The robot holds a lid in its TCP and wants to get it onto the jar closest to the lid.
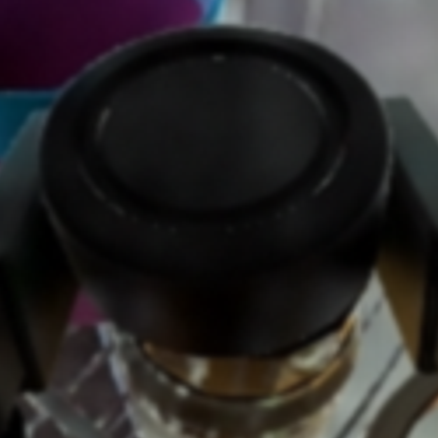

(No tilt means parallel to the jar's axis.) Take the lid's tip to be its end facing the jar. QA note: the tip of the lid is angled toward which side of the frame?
Right
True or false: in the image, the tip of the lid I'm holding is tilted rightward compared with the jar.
True
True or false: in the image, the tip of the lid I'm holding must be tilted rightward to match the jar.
False
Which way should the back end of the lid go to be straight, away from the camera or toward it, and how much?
Toward the camera, 2 degrees.
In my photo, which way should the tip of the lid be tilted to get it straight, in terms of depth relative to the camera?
Away from the camera
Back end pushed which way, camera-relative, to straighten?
Toward the camera.
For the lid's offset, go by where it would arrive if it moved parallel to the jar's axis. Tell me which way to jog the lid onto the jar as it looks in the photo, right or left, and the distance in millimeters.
Right, 3.2 millimeters
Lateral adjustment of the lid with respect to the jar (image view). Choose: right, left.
Right
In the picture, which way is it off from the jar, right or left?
left
